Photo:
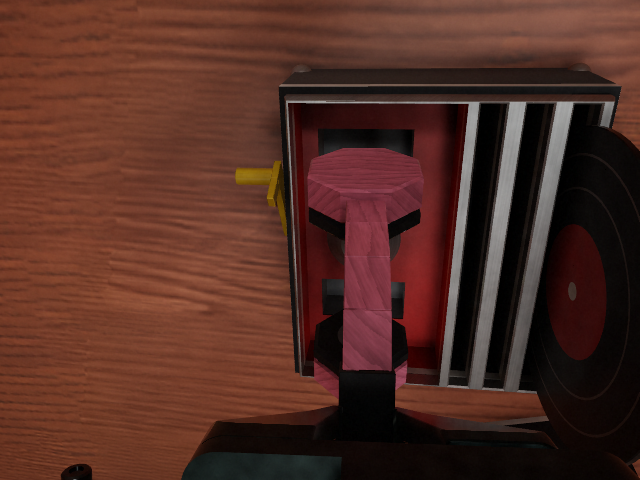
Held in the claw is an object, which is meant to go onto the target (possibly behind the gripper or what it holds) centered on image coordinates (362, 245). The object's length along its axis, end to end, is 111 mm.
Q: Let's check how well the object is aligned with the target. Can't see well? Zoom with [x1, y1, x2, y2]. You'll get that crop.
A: [240, 90, 520, 370]
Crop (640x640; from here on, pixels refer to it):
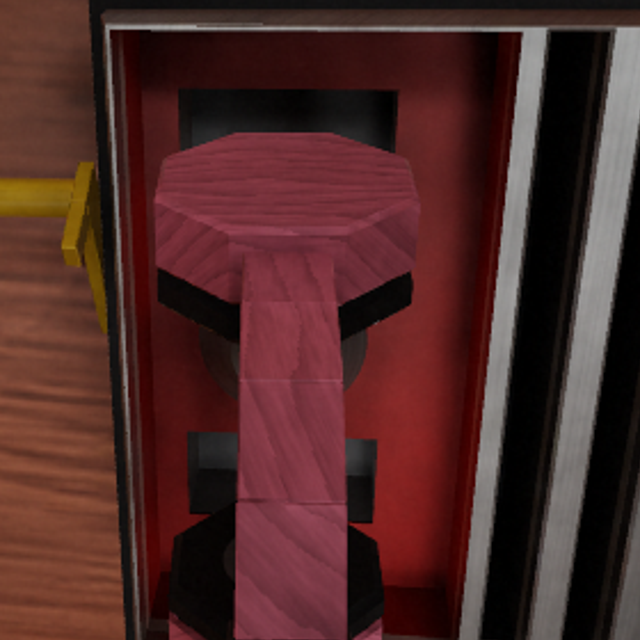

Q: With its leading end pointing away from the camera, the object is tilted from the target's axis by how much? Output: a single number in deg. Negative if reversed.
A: -3.3

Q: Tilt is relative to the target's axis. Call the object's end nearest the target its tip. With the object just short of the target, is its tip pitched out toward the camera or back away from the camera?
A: Out toward the camera

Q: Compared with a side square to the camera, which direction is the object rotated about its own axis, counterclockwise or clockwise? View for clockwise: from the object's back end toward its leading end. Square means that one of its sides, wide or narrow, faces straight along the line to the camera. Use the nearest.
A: clockwise

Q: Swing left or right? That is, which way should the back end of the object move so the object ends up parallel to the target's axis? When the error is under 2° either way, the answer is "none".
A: left

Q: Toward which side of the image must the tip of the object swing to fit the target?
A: Right

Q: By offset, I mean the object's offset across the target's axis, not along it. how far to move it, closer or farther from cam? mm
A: farther, 2 mm

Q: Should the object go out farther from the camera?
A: Yes
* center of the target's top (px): [280, 355]
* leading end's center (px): [277, 374]
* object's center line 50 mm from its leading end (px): [280, 525]
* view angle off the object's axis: 31.9°
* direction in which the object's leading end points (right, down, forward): [0.06, -0.51, 0.86]
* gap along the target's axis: 12 mm
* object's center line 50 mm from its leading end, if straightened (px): [261, 510]
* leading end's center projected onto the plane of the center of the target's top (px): [280, 348]
